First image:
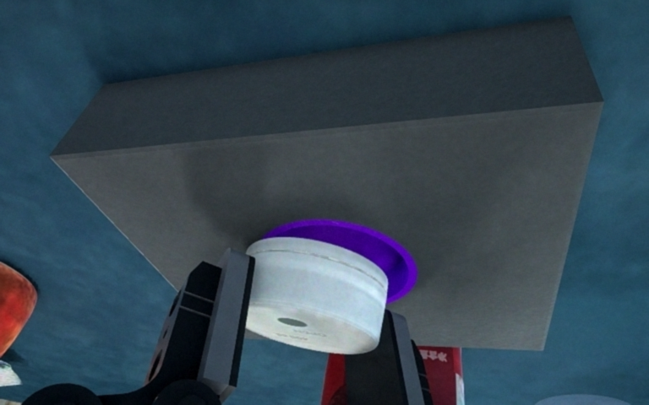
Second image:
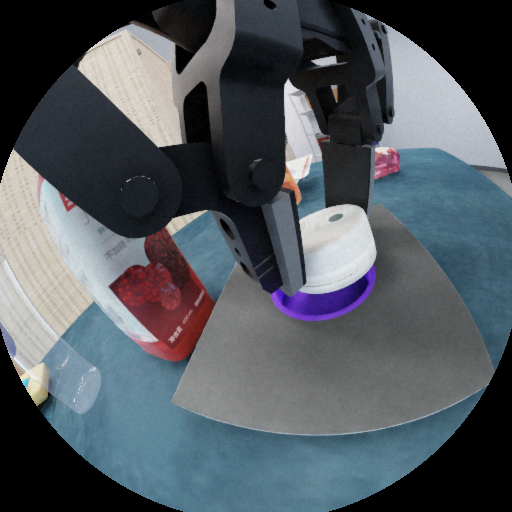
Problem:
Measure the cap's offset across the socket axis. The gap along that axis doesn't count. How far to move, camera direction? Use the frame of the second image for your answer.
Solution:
3.2 mm toward the camera.
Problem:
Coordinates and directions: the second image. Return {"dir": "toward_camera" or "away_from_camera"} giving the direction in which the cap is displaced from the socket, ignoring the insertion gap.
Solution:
{"dir": "away_from_camera"}
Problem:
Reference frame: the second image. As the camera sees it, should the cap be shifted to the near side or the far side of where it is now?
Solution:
the near side
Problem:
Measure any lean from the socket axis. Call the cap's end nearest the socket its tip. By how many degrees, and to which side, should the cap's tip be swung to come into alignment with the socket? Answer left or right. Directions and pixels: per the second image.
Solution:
8 degrees, left
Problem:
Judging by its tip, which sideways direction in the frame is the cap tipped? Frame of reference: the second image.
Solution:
Right
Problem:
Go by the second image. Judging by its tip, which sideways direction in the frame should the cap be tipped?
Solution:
Left
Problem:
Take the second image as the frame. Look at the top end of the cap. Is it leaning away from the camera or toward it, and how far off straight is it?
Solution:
Away from the camera, 6 degrees
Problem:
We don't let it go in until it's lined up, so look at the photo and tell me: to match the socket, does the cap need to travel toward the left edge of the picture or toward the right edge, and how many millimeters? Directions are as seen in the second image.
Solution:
Toward the left edge, 5.7 mm
